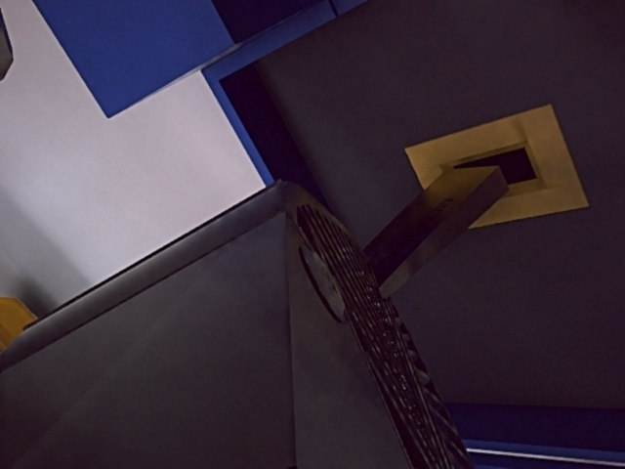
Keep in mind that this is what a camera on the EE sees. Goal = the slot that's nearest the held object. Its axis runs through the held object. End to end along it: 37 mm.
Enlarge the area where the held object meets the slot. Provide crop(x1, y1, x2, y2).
crop(290, 80, 550, 340)
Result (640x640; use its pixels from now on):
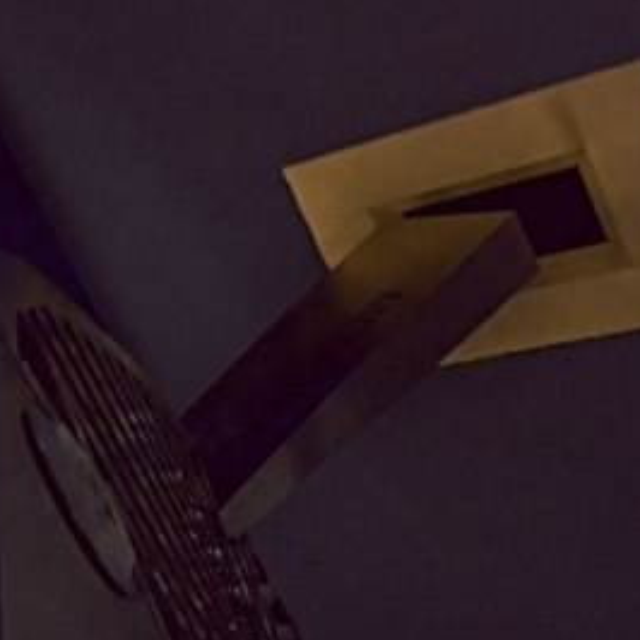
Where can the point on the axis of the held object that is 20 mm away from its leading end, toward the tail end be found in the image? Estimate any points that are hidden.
(261, 426)
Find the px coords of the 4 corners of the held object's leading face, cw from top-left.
(384, 220), (514, 210), (542, 269), (411, 273)
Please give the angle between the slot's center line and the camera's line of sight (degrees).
32 degrees
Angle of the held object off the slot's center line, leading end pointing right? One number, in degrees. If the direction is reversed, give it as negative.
11
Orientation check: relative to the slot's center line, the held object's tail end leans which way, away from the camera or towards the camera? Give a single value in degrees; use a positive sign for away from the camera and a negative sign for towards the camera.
18
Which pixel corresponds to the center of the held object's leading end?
(460, 243)
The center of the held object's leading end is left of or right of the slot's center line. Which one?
Left
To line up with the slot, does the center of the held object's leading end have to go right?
Yes
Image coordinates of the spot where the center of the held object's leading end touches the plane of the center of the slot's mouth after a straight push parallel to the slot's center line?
(476, 219)
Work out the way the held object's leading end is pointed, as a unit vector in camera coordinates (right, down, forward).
[0.71, -0.59, 0.39]
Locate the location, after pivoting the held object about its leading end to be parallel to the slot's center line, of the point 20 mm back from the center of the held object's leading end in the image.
(348, 409)
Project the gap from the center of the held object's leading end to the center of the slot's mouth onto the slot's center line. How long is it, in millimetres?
3.4 mm
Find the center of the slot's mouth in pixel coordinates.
(495, 236)
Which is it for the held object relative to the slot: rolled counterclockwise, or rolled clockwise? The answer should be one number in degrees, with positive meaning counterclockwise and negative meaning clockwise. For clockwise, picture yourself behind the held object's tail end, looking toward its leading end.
1
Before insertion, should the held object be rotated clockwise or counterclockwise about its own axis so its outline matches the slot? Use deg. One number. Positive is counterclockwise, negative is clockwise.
-1
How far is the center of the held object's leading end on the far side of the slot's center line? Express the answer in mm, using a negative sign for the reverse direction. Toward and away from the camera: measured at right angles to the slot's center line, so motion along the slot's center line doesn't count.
-0.4
